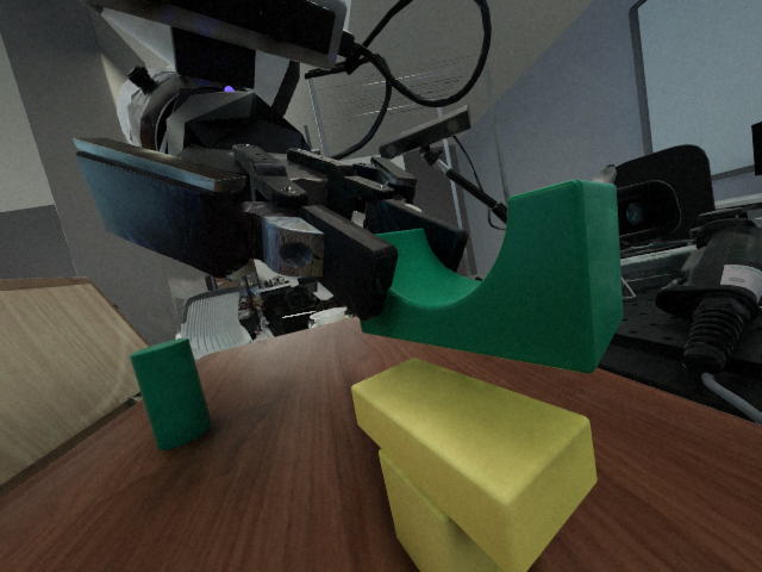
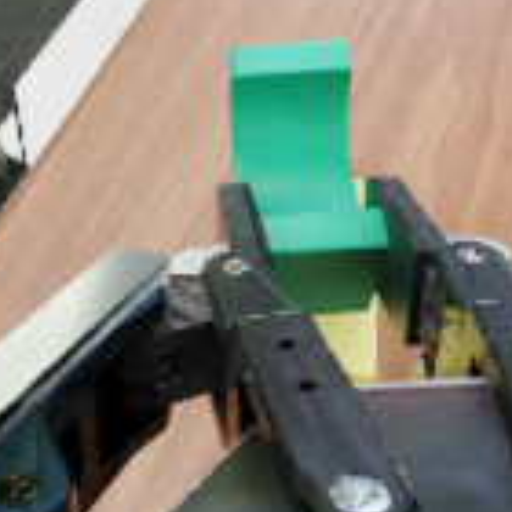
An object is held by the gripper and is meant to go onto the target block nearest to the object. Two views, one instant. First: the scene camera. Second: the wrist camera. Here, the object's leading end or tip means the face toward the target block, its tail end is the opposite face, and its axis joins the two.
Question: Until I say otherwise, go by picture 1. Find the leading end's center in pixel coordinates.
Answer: x=468, y=328
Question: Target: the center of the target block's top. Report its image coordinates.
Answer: x=438, y=396
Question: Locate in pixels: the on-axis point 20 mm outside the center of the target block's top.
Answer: x=425, y=327
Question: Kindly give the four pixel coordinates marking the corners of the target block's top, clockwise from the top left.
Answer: x=347, y=386, x=414, y=356, x=591, y=414, x=504, y=502
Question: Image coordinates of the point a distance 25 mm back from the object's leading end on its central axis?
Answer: x=455, y=235
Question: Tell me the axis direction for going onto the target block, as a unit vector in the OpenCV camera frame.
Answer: [0.21, 0.97, 0.09]
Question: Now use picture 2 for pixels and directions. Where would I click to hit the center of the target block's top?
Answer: x=323, y=266
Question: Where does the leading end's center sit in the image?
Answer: x=292, y=212
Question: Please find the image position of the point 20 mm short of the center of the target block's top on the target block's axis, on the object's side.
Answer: x=333, y=228
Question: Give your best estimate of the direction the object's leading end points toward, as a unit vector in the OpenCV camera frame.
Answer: [0.05, 0.52, 0.86]
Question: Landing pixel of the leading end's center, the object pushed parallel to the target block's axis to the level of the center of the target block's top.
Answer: x=287, y=245
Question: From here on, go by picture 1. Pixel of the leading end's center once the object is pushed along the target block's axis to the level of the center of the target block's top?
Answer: x=479, y=387
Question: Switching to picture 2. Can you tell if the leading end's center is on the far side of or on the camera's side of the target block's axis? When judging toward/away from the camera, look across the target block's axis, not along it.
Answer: Far side
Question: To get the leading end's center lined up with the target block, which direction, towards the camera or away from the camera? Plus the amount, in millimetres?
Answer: Towards, 4.4 mm
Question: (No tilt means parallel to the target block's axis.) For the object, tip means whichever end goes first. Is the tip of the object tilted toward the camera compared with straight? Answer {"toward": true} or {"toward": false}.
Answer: {"toward": true}
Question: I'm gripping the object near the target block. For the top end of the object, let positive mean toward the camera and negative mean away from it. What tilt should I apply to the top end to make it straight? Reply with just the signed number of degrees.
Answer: 2
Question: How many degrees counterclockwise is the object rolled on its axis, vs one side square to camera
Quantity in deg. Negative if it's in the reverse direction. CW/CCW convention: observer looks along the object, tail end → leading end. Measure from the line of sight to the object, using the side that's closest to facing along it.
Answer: 13
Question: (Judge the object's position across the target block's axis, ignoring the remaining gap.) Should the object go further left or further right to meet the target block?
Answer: right
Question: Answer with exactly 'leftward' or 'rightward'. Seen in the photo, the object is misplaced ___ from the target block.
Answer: leftward
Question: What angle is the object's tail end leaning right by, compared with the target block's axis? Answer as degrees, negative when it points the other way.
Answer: 0
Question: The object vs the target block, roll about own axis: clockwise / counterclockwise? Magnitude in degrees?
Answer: Counterclockwise, 10°
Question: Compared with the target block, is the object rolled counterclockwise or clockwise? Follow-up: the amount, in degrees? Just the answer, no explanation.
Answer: Counterclockwise, 10°
